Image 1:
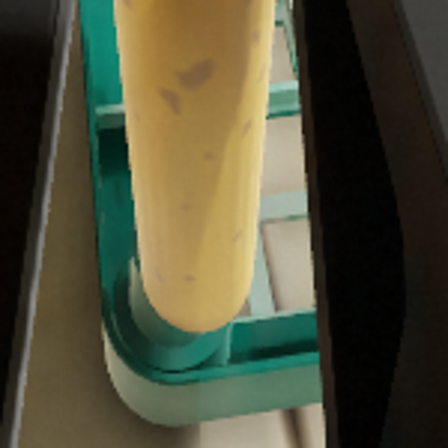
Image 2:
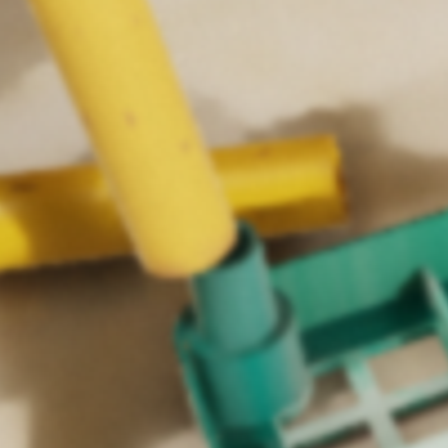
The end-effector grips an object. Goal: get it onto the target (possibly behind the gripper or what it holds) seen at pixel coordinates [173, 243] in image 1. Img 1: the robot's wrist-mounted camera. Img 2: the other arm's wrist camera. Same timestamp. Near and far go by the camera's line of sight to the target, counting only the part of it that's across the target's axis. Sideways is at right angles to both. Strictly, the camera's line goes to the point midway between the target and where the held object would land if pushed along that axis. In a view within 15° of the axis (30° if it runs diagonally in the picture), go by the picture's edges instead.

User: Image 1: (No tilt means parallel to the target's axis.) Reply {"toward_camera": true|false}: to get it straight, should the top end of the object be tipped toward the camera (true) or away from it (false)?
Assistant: {"toward_camera": false}
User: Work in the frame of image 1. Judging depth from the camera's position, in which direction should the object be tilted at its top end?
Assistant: Away from the camera's position
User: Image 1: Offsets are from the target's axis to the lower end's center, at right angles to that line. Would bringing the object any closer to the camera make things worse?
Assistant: Yes
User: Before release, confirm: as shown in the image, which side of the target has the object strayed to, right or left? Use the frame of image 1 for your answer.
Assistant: Right
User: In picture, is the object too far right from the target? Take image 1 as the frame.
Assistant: Yes
